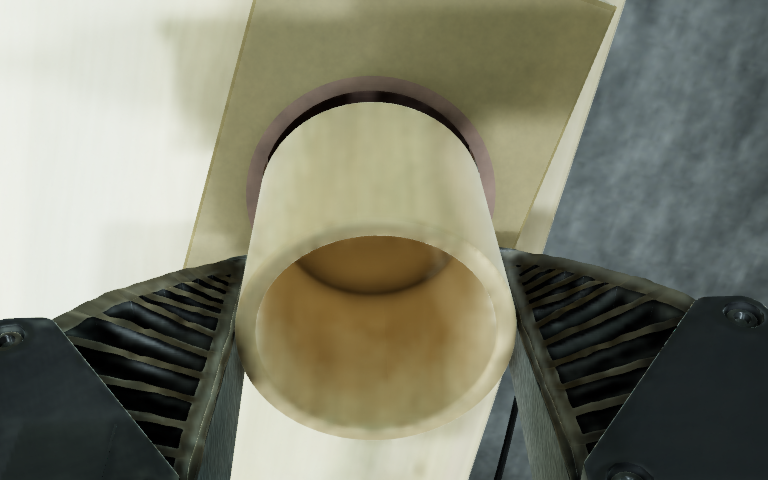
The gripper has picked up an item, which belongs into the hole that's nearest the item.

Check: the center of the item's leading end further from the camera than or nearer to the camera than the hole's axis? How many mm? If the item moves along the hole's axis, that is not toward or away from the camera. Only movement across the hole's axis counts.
0.7 mm nearer
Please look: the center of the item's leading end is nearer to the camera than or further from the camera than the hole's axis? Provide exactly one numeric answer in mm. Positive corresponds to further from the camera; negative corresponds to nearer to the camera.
-0.7
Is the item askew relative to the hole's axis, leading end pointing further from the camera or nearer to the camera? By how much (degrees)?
8° nearer
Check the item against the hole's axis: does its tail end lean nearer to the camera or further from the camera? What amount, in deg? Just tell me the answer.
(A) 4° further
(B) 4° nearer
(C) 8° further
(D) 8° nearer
C
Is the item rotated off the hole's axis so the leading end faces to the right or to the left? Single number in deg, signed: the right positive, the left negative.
1
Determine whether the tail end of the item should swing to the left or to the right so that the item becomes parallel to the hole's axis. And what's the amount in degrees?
1° right
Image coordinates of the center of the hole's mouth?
(371, 199)
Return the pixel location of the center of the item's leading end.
(371, 204)
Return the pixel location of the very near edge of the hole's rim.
(365, 90)
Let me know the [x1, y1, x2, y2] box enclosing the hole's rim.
[260, 91, 480, 297]
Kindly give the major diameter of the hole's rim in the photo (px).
220
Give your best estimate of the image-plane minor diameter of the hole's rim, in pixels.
205
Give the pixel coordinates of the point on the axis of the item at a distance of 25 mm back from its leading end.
(373, 255)
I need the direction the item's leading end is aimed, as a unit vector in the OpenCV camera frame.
[-0.03, -0.53, 0.85]
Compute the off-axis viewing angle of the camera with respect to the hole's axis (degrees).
21
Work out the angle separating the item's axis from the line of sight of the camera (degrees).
29
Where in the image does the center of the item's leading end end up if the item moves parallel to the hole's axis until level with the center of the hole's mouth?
(371, 197)
